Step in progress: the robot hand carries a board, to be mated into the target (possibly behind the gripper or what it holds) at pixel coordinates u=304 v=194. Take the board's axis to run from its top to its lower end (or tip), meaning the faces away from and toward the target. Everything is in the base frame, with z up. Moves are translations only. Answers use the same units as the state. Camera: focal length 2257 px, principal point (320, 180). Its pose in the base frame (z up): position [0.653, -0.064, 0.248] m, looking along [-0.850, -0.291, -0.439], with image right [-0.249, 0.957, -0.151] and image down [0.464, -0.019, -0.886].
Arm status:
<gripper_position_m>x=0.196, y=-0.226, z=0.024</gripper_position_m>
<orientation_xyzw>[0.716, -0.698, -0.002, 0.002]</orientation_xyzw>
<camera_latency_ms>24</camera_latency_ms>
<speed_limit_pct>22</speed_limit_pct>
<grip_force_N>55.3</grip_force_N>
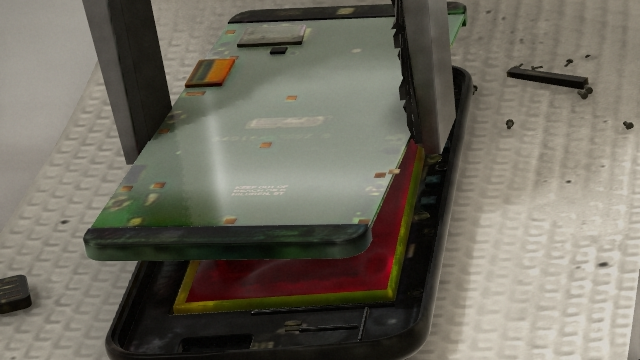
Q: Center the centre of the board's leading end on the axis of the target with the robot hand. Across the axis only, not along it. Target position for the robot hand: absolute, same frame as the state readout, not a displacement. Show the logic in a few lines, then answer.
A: Now at x=0.196, y=-0.226, z=0.024
Move by x=0.012, y=0.004, z=0.000
x: 0.196 + 0.012 = 0.208
y: -0.226 + 0.004 = -0.222
z: 0.024 + 0.000 = 0.024
Answer: x=0.208, y=-0.222, z=0.024

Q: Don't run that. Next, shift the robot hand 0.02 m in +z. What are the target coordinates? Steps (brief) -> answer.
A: Now at x=0.196, y=-0.226, z=0.024
Move by x=0.000, y=0.000, z=0.020
x: 0.196 + 0.000 = 0.196
y: -0.226 + 0.000 = -0.226
z: 0.024 + 0.020 = 0.044
Answer: x=0.196, y=-0.226, z=0.044
